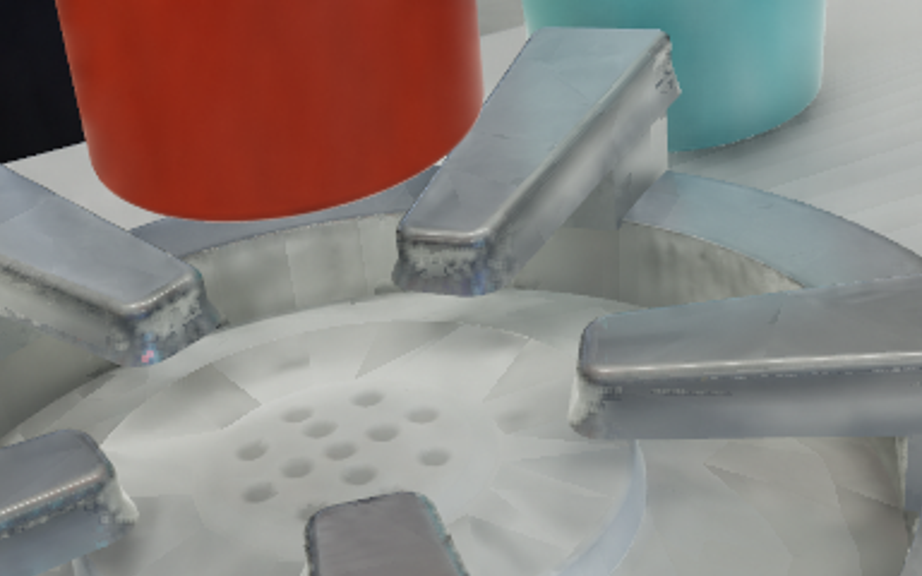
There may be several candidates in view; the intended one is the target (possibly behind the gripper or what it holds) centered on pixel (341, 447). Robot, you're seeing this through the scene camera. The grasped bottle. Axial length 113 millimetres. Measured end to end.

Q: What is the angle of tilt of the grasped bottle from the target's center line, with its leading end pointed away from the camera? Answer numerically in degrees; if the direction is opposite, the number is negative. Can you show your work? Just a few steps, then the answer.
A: If it were straight, the grasped bottle would be seen about 67° from end-on
It's seen about 65° from end-on
Its back end leans 67 - 65 = 2° nearer to the camera, so its leading end points further from the camera
Answer: 2

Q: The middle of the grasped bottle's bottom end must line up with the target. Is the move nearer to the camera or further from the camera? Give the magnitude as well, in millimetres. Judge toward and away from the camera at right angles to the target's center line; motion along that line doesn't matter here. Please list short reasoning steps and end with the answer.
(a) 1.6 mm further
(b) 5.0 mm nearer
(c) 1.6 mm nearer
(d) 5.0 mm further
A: Leading end at (285, 130), target at (341, 447)
Gap along the axis ≈ 31.4 mm
Pushed straight on, it lands at (334, 420)
Its miss has a component of 27.5 px further from the camera
Scale that way ≈ 5.45 px/mm
Offset = 27.5 / 5.45 = 5.0 mm
Answer: b
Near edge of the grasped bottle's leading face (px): (301, 222)
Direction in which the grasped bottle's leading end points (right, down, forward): [0.19, 0.77, 0.61]
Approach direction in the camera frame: [0.21, 0.79, 0.58]
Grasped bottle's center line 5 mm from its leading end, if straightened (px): (276, 78)
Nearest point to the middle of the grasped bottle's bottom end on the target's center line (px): (292, 152)
